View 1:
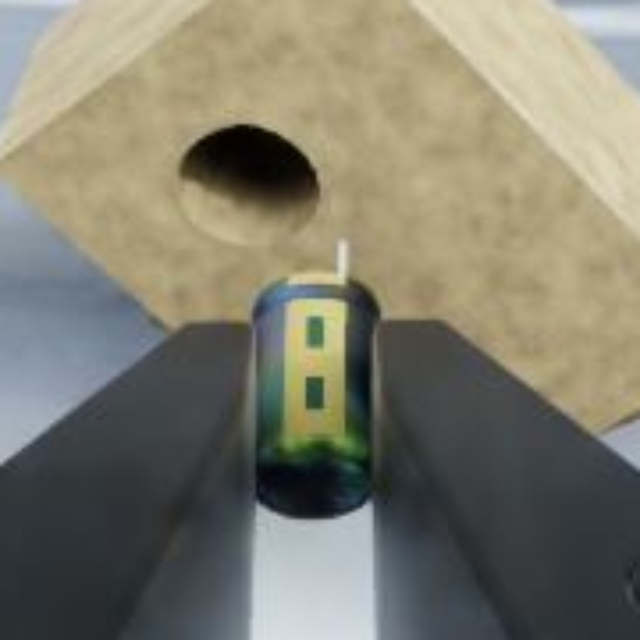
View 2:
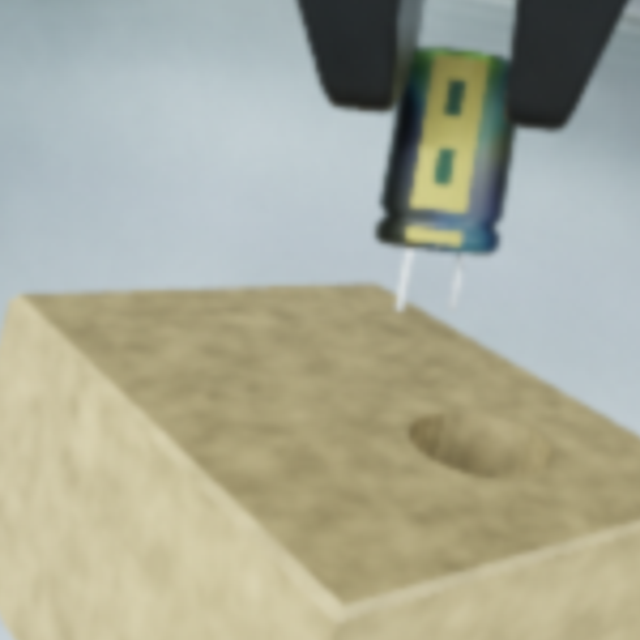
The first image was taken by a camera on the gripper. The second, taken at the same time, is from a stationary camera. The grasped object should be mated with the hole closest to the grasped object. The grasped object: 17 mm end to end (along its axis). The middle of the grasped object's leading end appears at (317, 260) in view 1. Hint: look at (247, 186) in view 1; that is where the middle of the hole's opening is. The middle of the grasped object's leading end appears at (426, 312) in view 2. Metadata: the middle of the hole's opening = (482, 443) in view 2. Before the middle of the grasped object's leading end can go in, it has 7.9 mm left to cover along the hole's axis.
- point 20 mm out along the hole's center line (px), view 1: (202, 378)
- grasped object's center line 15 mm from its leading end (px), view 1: (314, 451)
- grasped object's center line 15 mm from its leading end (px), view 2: (460, 91)
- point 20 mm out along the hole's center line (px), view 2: (550, 153)
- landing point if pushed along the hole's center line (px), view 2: (398, 428)
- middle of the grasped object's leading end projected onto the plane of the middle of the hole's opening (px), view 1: (329, 190)
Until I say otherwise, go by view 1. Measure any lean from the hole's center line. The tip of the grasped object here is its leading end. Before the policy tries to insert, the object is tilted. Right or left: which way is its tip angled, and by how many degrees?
Left, 7 degrees
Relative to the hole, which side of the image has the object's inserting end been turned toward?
Left
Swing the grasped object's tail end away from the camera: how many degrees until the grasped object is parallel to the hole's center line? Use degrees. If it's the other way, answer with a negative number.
-10
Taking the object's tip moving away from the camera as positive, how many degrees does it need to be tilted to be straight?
10°
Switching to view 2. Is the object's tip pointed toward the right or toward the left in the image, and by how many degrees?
Toward the right, 5°
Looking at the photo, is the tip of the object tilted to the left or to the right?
To the right.
